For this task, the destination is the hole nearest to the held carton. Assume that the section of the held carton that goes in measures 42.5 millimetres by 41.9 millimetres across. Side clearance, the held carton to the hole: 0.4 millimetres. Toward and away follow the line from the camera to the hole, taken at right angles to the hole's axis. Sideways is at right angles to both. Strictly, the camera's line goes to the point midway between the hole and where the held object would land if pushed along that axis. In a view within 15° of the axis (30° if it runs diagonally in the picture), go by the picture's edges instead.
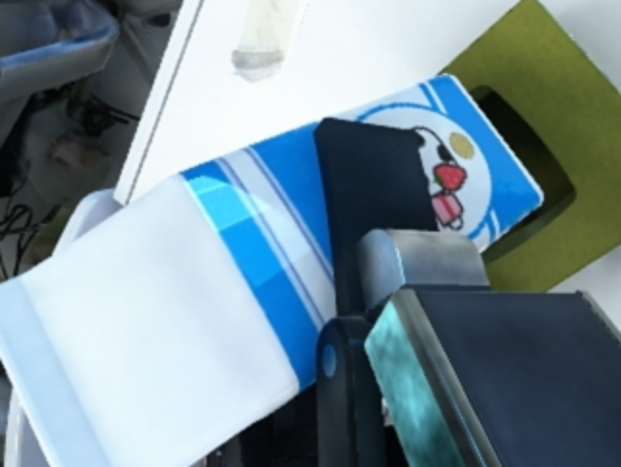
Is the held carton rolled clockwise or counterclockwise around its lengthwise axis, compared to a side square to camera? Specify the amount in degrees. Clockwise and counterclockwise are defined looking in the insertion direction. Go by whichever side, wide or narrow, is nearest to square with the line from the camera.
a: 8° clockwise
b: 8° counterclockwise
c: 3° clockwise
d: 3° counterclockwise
b
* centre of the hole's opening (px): [476, 179]
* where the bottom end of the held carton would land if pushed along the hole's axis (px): [467, 162]
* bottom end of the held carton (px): [455, 168]
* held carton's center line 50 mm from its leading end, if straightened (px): [385, 203]
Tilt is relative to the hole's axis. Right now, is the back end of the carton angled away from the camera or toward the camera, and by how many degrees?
Away from the camera, 25 degrees
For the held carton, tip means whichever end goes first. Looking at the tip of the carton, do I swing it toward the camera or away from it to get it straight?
Away
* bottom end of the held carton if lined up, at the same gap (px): [465, 186]
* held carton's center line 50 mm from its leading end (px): [315, 247]
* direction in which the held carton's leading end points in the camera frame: [0.69, -0.29, 0.66]
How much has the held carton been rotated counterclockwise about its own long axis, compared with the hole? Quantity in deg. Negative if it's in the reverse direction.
-1
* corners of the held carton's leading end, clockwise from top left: [452, 68], [551, 196], [458, 257], [380, 145]
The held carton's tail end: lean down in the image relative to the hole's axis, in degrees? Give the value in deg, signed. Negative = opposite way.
0
